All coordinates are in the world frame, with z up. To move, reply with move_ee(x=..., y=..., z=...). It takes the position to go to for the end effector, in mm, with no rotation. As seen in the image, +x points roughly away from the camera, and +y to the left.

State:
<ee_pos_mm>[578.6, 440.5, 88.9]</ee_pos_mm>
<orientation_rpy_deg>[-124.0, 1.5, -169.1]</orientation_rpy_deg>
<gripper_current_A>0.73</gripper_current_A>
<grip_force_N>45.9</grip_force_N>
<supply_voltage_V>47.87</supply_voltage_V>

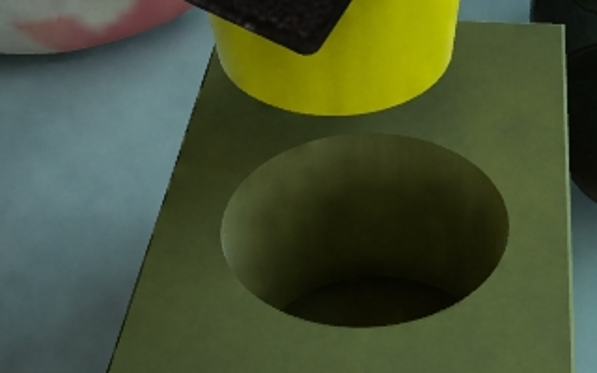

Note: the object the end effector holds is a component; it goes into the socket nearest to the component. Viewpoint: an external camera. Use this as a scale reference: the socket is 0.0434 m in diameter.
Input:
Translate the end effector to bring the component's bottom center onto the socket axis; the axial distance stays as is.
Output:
move_ee(x=552.2, y=434.8, z=88.9)
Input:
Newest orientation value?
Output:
[-124.0, 1.5, -169.1]
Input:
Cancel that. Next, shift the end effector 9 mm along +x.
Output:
move_ee(x=587.6, y=440.5, z=88.9)
